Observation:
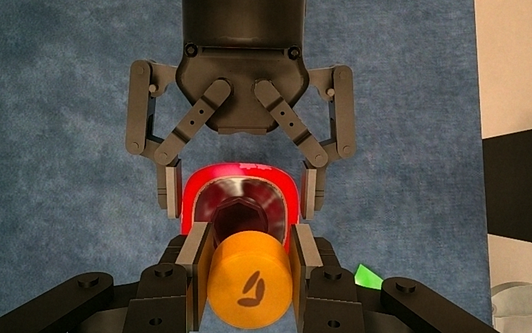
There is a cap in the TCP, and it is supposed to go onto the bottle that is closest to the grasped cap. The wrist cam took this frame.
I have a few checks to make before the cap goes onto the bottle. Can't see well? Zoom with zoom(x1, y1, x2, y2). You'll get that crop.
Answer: zoom(140, 113, 360, 333)
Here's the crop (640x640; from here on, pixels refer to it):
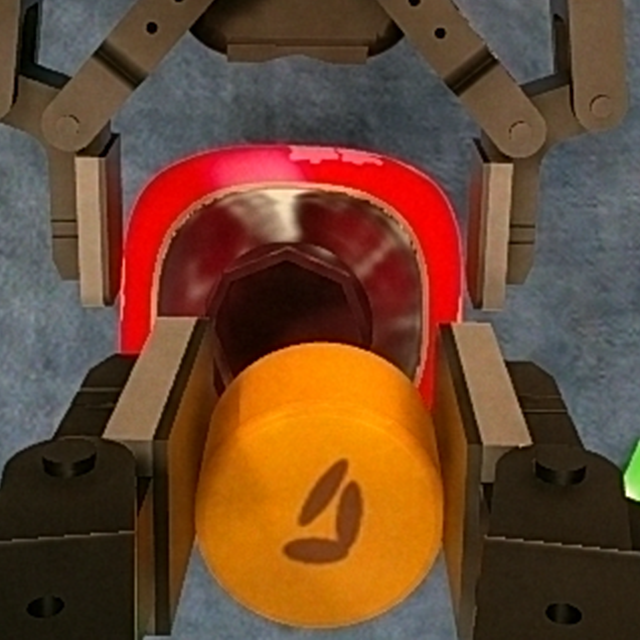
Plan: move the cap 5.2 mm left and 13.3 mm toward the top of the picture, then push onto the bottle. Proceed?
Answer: No. Swing the cap's tail end 16.9 degrees toward the top of the picture, pivoting on its leading end. Then make that move, and slide it straight on.
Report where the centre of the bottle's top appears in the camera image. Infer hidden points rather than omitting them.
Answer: (284, 338)
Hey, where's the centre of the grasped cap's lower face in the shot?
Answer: (321, 449)
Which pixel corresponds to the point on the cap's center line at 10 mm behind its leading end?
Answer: (320, 488)
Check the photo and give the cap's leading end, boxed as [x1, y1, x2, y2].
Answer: [206, 342, 435, 551]
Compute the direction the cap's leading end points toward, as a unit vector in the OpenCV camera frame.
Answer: [-0.03, -0.24, 0.97]
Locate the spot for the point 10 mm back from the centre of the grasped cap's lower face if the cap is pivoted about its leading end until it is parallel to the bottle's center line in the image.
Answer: (322, 464)
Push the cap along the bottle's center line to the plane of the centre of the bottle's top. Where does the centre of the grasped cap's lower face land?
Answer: (321, 432)
